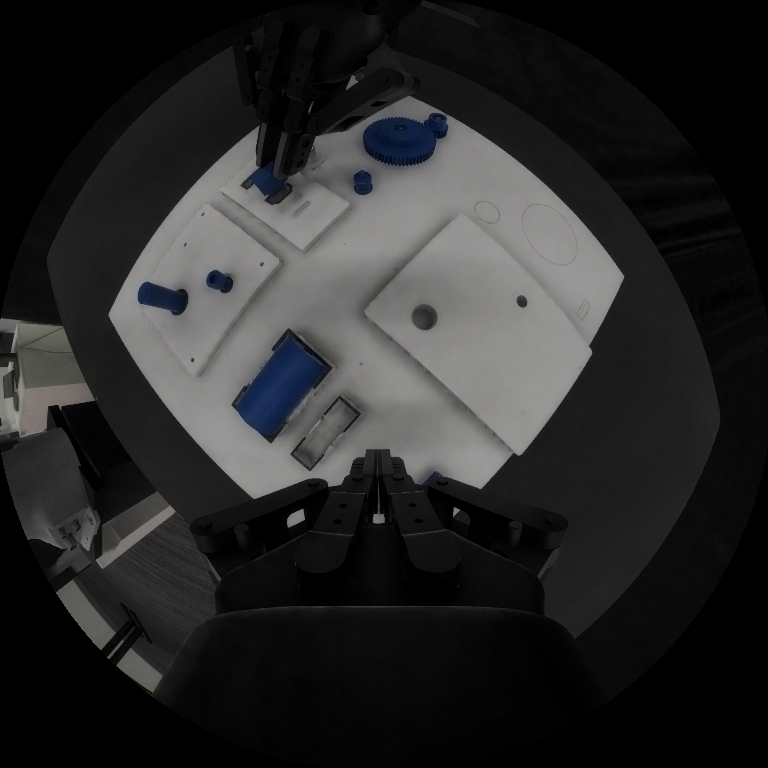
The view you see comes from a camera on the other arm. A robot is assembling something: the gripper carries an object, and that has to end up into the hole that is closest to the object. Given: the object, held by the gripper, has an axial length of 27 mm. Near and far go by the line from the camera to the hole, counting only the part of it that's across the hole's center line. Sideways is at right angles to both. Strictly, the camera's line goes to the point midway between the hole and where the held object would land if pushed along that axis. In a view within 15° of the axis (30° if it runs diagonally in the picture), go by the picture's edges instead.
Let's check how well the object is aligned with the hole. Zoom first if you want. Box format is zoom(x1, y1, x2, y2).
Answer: zoom(230, 150, 330, 250)
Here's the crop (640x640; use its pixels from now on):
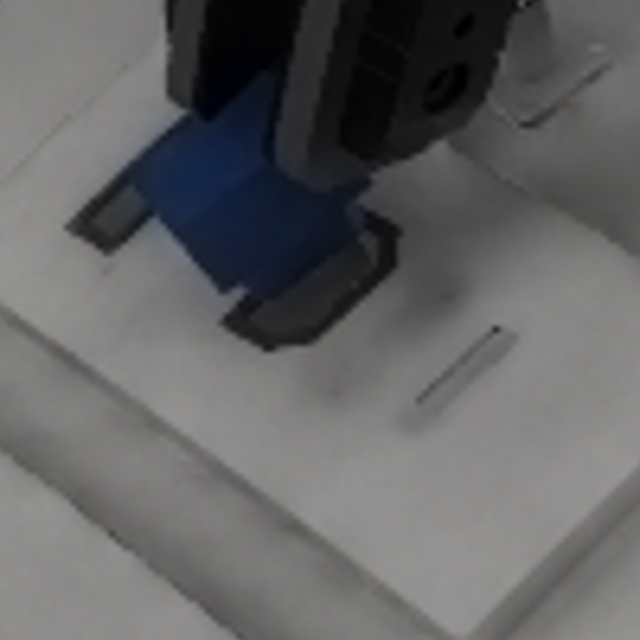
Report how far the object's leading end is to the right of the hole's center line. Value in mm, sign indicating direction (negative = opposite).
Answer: 0.2
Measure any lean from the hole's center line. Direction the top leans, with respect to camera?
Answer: Toward the camera.
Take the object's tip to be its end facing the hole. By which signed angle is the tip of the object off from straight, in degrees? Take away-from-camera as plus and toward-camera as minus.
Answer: +7.3°
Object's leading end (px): (302, 249)
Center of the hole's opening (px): (318, 281)
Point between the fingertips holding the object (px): (315, 71)
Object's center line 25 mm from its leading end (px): (230, 151)
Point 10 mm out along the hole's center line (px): (293, 237)
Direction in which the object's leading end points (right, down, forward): [-0.04, -0.20, 0.98]
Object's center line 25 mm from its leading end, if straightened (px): (231, 129)
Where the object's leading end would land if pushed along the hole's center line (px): (319, 278)
